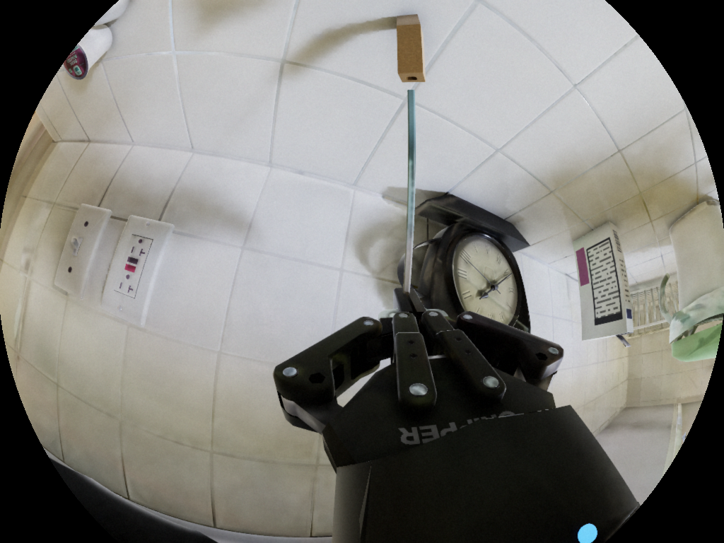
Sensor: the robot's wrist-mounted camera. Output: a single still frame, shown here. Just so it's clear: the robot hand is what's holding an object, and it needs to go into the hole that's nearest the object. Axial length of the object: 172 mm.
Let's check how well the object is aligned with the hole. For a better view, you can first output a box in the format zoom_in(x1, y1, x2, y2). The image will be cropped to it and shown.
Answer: zoom_in(380, 40, 480, 140)
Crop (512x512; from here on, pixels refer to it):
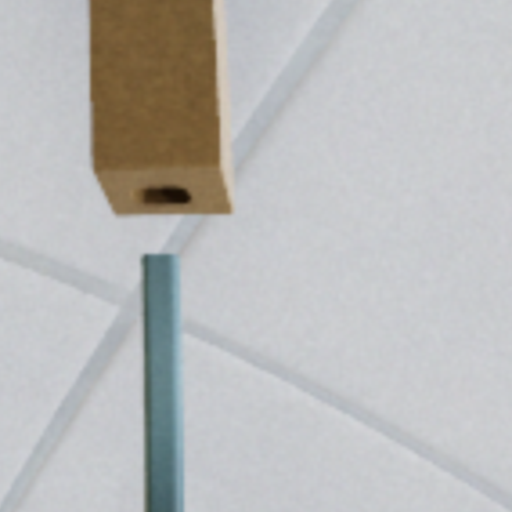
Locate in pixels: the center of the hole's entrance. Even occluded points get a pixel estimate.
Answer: (160, 196)
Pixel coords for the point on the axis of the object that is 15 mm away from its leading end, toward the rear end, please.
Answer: (163, 375)
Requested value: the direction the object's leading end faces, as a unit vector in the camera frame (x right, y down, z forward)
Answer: [0.00, -0.94, -0.33]
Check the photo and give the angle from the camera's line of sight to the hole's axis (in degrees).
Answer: 64
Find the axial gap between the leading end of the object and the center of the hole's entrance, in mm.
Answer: 9.4
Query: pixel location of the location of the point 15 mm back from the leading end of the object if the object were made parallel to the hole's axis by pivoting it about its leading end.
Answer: (161, 374)
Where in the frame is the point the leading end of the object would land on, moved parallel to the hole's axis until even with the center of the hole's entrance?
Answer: (159, 189)
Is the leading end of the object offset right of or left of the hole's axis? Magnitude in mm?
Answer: 0.2 mm left
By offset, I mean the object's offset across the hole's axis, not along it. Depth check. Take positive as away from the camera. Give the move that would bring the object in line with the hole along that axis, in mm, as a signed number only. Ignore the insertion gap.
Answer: +1.9
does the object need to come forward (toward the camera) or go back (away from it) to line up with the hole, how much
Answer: back, 1.9 mm
